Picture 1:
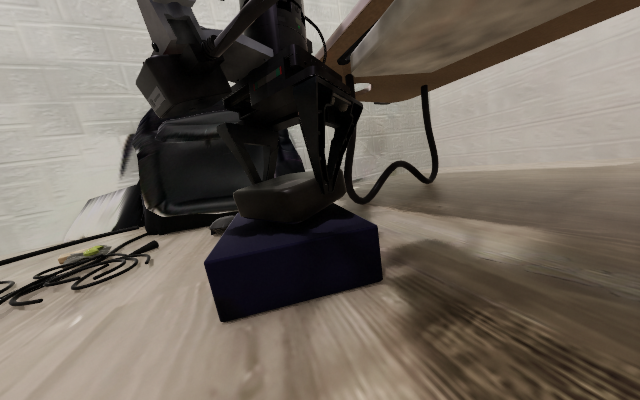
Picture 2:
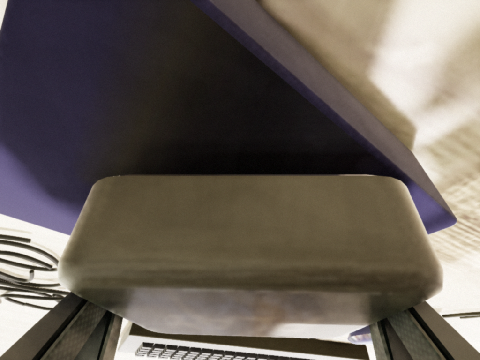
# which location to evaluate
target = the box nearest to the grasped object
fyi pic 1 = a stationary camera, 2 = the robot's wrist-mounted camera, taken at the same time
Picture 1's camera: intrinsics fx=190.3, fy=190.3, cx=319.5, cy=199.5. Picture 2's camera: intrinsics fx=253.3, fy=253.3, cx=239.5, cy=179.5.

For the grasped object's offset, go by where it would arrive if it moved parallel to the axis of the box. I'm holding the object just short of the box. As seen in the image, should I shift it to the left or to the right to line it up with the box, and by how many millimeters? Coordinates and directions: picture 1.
To the left, 12.6 mm
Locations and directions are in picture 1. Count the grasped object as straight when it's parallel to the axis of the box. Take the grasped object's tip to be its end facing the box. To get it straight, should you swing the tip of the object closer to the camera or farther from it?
closer
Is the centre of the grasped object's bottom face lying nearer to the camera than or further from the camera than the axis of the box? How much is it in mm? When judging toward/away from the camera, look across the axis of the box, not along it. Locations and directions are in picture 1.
12.4 mm nearer
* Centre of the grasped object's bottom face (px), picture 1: [295, 206]
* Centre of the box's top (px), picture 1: [284, 216]
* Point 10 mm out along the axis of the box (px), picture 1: [282, 207]
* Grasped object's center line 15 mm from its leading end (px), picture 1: [291, 192]
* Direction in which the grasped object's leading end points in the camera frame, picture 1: [0.20, 0.94, 0.26]
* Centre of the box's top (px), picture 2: [205, 212]
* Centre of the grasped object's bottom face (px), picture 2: [246, 235]
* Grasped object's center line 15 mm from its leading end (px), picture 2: [245, 275]
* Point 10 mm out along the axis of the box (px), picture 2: [201, 233]
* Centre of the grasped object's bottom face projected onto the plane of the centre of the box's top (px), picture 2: [247, 211]
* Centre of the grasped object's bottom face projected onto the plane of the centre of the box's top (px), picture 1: [297, 217]
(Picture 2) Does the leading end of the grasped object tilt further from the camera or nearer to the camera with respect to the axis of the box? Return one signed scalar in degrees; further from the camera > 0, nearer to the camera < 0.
-6
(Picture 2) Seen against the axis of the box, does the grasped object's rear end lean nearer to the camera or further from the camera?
Further
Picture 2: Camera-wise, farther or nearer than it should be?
Nearer
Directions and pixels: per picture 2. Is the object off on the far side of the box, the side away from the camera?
No
